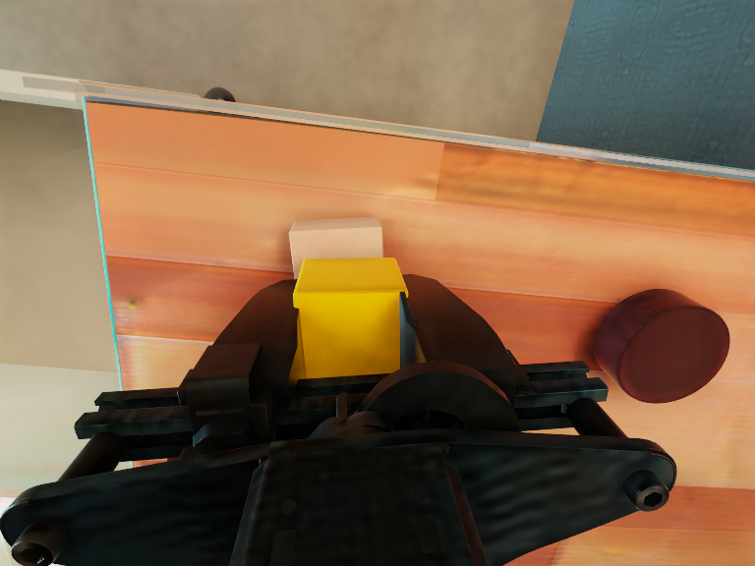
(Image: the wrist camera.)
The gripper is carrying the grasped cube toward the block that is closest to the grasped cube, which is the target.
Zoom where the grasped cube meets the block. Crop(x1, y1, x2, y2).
crop(230, 170, 470, 410)
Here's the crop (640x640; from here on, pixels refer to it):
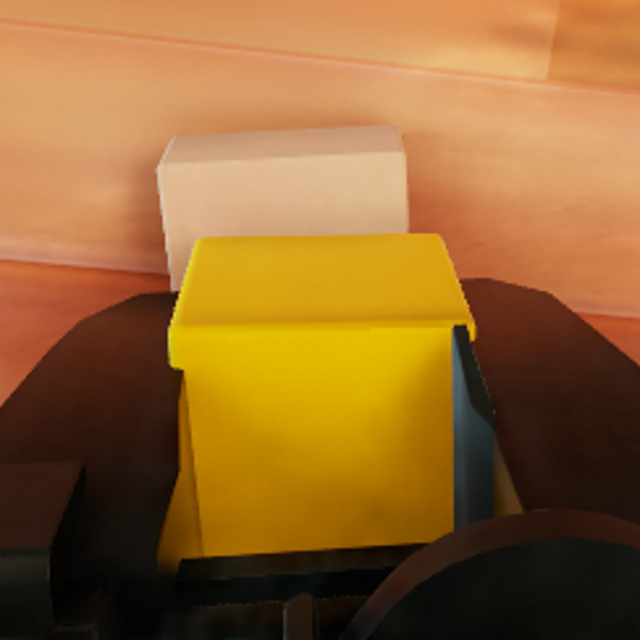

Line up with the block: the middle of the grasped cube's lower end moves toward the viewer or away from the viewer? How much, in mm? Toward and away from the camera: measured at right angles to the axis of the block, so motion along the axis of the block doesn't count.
8 mm toward

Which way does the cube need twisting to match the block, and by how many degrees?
Counterclockwise, 3°

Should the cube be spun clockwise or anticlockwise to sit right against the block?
anticlockwise

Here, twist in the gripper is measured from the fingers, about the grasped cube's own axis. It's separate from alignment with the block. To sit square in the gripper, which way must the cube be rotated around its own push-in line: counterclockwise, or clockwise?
It must be rotated counterclockwise, by 2 degrees.

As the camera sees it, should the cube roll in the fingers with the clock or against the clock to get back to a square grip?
against the clock

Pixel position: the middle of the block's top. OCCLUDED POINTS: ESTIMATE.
[290, 275]

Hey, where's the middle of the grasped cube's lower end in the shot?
[321, 345]

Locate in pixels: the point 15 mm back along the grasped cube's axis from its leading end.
[323, 401]

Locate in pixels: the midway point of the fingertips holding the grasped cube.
[323, 389]

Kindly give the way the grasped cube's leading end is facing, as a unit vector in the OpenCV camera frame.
[-0.07, -0.36, 0.93]

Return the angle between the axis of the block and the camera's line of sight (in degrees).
21

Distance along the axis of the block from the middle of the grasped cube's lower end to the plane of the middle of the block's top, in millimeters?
2 mm

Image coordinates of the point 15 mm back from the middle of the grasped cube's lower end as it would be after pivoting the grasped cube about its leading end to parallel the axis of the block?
[320, 404]

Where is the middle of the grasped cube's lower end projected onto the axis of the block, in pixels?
[290, 281]

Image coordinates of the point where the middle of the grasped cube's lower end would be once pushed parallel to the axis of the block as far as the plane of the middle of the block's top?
[321, 338]
